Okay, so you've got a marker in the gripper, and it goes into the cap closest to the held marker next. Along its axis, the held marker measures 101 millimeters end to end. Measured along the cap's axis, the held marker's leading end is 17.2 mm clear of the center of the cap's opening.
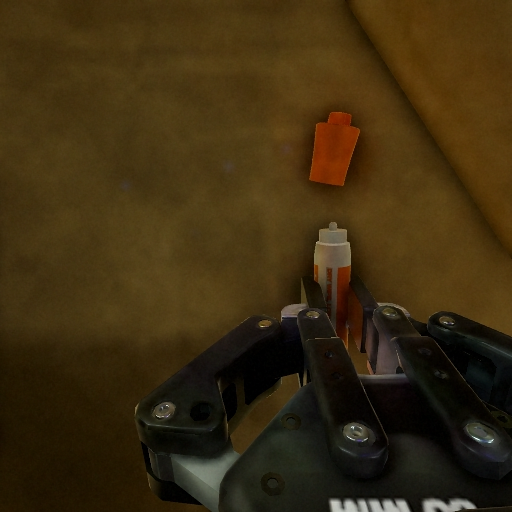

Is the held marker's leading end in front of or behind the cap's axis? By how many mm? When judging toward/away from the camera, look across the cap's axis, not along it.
Can't tell exactly from this view: probably between 4 mm in front and 24 mm behind. I'd look again from closer, or from another side.
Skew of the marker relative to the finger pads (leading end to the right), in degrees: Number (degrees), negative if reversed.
+0.1
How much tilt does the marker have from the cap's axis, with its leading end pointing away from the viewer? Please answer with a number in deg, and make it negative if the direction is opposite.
+2.8
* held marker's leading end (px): (333, 221)
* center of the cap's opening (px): (326, 182)
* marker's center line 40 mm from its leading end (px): (331, 302)
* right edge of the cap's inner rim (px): (341, 185)
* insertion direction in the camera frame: [0.15, -0.94, -0.31]
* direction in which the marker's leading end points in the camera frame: [-0.03, -0.98, -0.22]
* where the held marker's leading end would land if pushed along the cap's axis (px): (341, 184)
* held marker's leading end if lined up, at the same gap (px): (318, 219)
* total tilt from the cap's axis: 11.5°
